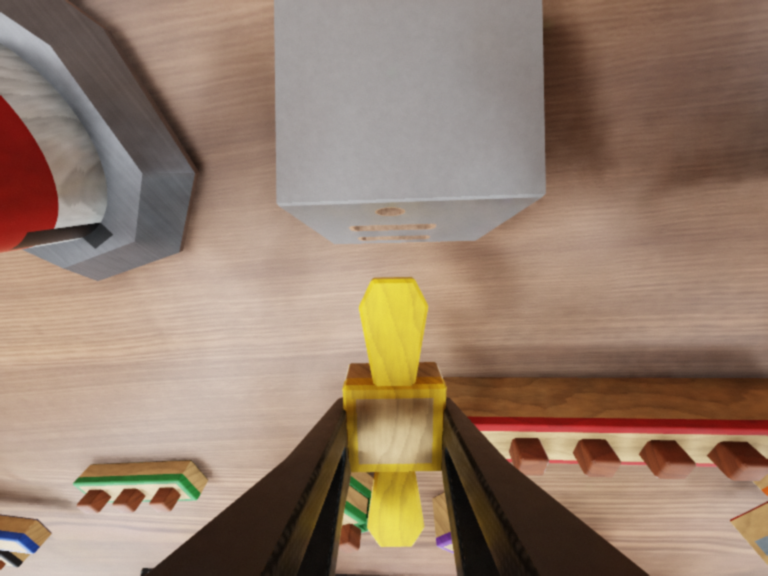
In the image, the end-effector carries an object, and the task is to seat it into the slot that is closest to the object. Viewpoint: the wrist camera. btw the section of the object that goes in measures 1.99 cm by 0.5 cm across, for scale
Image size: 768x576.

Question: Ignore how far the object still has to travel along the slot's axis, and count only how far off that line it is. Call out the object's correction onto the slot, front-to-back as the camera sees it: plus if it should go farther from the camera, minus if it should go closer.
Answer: -5 mm
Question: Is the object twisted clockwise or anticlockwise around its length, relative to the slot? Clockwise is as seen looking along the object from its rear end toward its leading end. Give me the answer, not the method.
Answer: clockwise
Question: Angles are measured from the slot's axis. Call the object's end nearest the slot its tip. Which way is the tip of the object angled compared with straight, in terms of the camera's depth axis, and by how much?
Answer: Toward the camera, 13°
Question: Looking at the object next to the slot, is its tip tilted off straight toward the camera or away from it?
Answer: Its tip is tilted off toward the camera.
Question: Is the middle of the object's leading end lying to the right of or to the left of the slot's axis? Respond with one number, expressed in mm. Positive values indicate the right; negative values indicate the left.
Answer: 0
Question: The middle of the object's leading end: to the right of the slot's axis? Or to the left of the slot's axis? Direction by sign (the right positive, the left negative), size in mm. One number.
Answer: 0
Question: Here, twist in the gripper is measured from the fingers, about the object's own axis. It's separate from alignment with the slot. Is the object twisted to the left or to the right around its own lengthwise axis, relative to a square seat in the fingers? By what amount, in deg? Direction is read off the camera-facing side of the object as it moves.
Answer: 2 degrees right
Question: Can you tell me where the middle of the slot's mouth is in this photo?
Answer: (392, 227)
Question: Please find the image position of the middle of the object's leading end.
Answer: (393, 278)
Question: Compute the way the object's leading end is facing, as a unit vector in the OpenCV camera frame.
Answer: [-0.02, -0.98, -0.21]
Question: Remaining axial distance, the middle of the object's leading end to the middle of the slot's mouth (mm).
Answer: 13 mm
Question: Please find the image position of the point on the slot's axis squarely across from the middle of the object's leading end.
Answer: (393, 277)
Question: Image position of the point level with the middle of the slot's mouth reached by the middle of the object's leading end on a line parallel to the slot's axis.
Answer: (392, 231)
